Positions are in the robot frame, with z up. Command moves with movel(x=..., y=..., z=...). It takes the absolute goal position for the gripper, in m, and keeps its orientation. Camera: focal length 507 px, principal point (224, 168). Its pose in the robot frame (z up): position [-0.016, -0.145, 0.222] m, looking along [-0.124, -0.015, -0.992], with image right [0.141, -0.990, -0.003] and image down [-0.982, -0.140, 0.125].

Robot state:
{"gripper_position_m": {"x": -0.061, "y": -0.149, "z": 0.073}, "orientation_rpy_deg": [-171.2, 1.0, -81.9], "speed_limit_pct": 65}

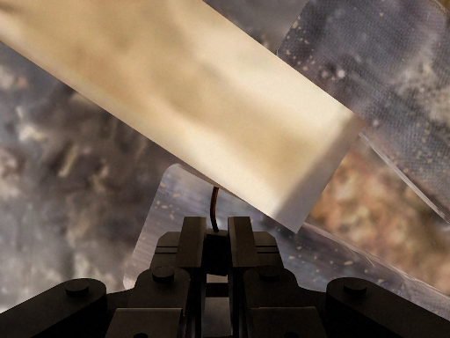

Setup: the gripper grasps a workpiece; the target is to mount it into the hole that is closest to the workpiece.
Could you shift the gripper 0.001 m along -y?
movel(x=-0.061, y=-0.150, z=0.073)
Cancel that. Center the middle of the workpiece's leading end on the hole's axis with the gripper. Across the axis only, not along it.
movel(x=-0.061, y=-0.148, z=0.073)
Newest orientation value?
[-171.2, 1.0, -81.9]
